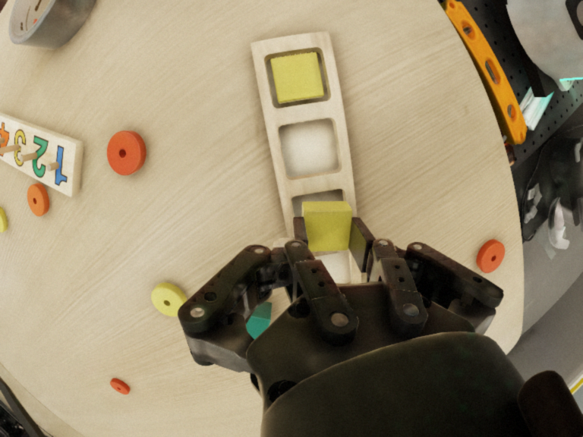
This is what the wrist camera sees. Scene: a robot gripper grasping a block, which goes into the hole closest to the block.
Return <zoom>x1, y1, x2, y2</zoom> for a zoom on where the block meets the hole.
<zoom>260, 160, 380, 280</zoom>
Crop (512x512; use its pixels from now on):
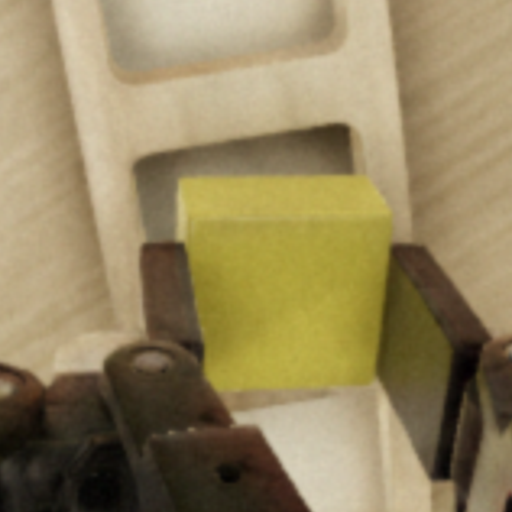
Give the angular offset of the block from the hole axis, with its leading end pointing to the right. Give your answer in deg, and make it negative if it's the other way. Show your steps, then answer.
Leading end at (269, 261)
10 mm back along its center line: (279, 287)
If it were straight, that would be at (277, 283)
The difference has a component of 1.3 px to the right
At about 6.26 px/mm, that's 1.3 / 6.26 = 0.2 mm
Its rear end leans asin(0.2 / 10) = 1° that way, so its leading end points to the left
Answer: -1
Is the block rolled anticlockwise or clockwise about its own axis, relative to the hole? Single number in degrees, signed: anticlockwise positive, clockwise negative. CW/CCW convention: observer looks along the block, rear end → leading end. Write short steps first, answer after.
Across its leading end, its midline runs from (175, 262) to (361, 259)
Matched to the hole, that would run from (176, 277) to (361, 244)
So it's rolled about 10° clockwise
Answer: -10
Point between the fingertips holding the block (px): (278, 297)
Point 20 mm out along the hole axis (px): (274, 292)
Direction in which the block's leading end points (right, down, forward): [-0.05, -0.41, 0.91]
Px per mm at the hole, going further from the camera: 5.4
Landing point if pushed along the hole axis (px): (266, 251)
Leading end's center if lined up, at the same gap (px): (263, 257)
